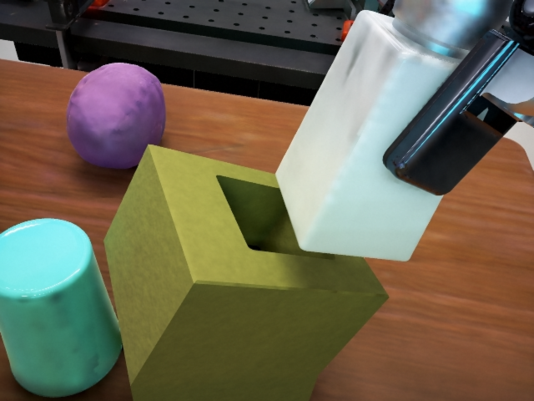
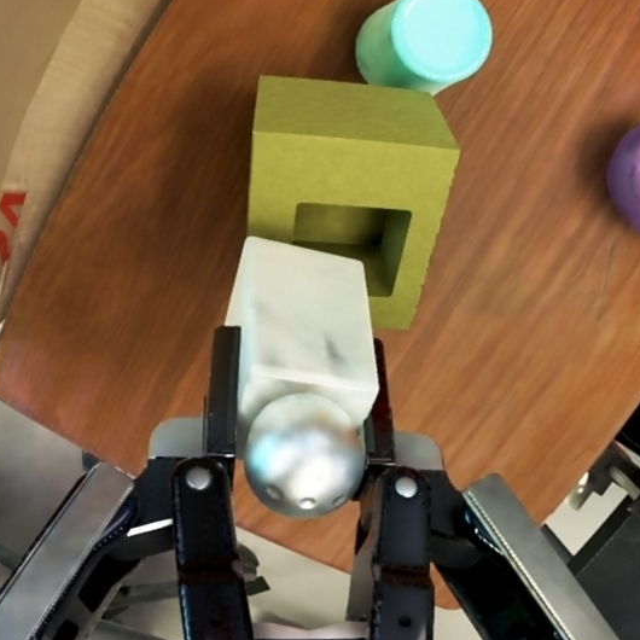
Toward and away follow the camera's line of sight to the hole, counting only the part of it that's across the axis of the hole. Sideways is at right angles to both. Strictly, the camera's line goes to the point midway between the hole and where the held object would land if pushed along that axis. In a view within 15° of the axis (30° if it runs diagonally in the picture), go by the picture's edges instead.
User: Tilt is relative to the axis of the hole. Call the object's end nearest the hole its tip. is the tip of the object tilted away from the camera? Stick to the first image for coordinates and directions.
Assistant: yes

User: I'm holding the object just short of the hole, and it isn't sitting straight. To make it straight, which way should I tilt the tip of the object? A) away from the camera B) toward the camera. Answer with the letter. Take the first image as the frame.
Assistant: B

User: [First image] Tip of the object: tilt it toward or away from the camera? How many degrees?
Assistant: Toward, 7.8°

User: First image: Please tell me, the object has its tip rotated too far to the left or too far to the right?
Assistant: Too far to the right.

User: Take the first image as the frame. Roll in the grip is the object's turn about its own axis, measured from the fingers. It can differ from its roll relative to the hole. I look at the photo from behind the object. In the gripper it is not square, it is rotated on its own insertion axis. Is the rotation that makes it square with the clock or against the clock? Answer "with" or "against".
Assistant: against

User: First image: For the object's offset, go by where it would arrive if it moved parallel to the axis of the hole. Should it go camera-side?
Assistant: No.

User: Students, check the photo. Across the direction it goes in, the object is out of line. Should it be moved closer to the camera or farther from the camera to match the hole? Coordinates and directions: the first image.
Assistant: Farther

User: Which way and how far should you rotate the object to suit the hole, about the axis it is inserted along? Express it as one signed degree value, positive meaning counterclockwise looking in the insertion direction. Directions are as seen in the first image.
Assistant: +10.6°

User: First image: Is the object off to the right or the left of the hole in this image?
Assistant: The right
